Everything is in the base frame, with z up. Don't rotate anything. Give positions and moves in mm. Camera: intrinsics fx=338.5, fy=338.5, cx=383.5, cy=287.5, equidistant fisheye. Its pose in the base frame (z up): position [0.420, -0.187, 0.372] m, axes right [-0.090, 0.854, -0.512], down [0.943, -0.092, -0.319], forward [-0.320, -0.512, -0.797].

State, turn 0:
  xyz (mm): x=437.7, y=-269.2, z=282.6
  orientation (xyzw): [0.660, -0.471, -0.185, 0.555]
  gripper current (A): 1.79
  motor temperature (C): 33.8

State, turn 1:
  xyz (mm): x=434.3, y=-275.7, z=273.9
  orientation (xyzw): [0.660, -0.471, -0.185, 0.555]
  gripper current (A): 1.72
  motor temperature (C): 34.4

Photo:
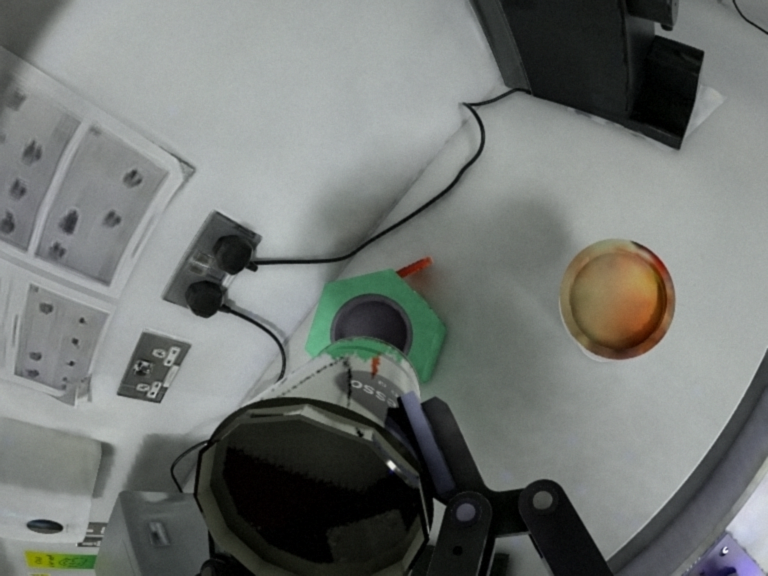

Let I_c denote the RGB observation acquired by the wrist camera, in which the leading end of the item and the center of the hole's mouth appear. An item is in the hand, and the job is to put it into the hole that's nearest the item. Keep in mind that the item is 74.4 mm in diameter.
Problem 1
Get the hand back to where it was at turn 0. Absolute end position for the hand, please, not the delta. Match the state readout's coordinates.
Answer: x=437.7, y=-269.2, z=282.6
